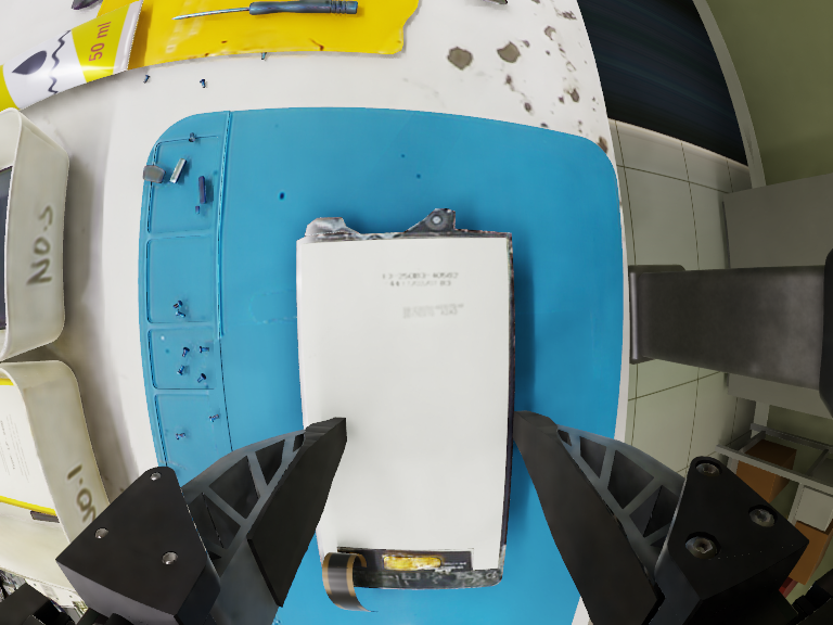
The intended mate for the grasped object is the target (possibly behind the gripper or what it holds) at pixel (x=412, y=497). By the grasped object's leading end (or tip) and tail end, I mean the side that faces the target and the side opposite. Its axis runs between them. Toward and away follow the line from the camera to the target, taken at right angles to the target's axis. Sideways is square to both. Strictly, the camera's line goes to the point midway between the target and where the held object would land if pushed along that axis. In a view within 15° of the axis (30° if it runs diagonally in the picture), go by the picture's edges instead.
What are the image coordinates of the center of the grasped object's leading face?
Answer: [407, 448]
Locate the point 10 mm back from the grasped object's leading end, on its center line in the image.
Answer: [405, 460]
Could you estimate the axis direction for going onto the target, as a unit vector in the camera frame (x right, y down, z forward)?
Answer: [-0.22, -0.04, 0.97]
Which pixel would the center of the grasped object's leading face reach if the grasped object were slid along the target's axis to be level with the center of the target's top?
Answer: [398, 432]
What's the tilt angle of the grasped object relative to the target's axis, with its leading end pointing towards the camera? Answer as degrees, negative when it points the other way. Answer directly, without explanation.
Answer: -7
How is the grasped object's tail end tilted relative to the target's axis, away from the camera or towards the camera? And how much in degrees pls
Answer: 7° towards
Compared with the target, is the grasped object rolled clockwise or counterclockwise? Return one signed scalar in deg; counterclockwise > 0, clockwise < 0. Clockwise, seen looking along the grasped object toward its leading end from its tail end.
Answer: 1
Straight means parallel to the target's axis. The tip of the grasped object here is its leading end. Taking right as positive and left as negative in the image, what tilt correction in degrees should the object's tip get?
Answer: -13°
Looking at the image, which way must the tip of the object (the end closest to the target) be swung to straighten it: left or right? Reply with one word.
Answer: left
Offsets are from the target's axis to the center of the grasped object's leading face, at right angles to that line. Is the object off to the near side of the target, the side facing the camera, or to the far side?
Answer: near
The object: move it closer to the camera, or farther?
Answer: Farther
